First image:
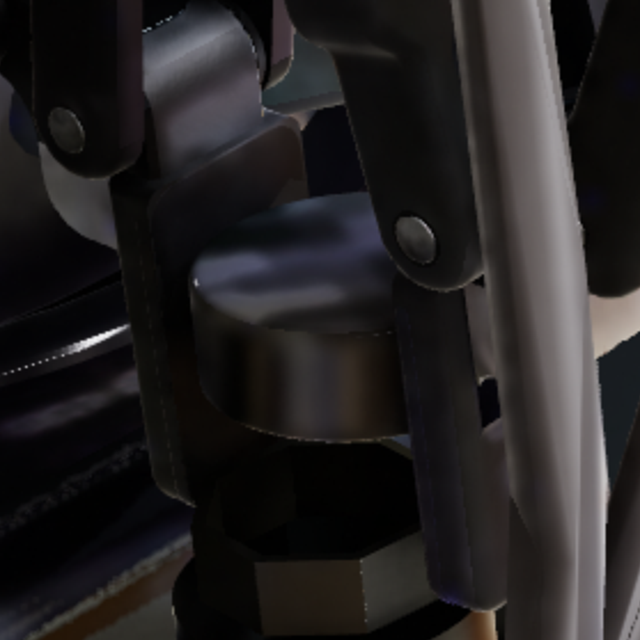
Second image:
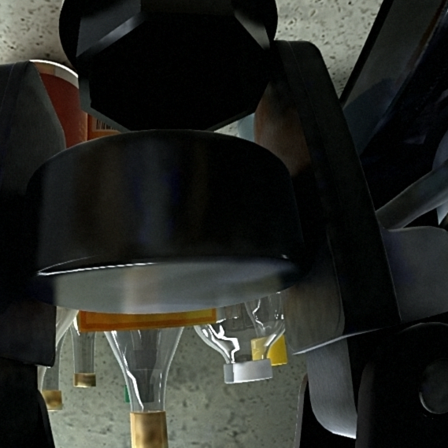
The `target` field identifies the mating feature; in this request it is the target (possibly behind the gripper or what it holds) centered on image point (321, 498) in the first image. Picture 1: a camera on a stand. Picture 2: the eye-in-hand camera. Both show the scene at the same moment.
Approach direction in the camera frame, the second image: [-0.06, -0.85, 0.52]
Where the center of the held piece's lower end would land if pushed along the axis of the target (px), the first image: (374, 486)
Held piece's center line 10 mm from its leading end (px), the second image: (163, 275)
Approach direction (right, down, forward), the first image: [0.06, 0.88, 0.48]
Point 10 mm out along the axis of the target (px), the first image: (312, 411)
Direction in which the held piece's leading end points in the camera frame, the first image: [0.05, 0.88, 0.47]
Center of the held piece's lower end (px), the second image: (159, 196)
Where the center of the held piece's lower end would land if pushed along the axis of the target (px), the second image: (154, 109)
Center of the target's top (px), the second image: (174, 86)
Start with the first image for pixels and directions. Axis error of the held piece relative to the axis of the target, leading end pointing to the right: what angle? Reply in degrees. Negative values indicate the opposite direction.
-1
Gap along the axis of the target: 13.5 mm
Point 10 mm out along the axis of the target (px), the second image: (179, 151)
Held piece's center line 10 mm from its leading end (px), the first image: (354, 279)
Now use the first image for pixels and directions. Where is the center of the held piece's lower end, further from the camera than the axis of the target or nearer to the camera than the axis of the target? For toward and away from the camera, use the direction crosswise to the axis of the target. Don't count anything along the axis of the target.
Further
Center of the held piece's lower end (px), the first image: (362, 369)
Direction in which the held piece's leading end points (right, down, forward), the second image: [-0.06, -0.86, 0.51]
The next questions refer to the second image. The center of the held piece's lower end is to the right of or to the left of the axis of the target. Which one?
Left
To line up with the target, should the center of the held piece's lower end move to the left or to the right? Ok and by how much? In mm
2.9 mm right
